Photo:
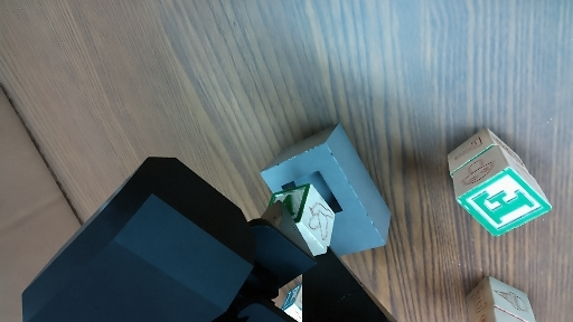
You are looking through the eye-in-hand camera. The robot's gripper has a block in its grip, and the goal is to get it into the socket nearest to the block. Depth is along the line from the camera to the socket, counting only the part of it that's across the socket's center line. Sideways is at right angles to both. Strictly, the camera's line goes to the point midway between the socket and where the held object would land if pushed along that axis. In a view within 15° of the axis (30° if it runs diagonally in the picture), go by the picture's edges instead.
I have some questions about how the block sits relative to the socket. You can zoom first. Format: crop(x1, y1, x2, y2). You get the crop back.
crop(260, 120, 400, 260)
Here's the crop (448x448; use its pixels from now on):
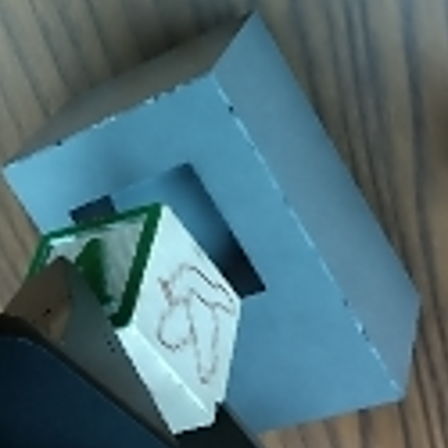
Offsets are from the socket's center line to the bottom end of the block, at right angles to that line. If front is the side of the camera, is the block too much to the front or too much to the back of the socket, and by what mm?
Too much to the front, 10.2 mm.
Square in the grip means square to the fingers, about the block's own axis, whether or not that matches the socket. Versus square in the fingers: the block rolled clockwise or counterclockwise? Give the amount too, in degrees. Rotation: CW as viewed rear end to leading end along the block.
clockwise, 11°
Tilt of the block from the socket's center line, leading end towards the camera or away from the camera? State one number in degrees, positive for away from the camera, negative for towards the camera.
-13
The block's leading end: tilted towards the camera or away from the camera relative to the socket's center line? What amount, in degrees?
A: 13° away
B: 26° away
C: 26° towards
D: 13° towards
D
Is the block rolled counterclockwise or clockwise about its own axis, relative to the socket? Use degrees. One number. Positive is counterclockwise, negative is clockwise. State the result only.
-4
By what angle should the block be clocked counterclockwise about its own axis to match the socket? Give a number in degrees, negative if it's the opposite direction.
+4
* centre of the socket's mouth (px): [164, 249]
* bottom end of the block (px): [141, 265]
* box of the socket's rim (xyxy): [67, 160, 267, 330]
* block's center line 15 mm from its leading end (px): [124, 325]
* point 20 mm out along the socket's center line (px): [135, 299]
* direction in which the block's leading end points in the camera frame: [0.25, -0.66, 0.71]
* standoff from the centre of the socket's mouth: 22.4 mm
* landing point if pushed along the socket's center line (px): [174, 211]
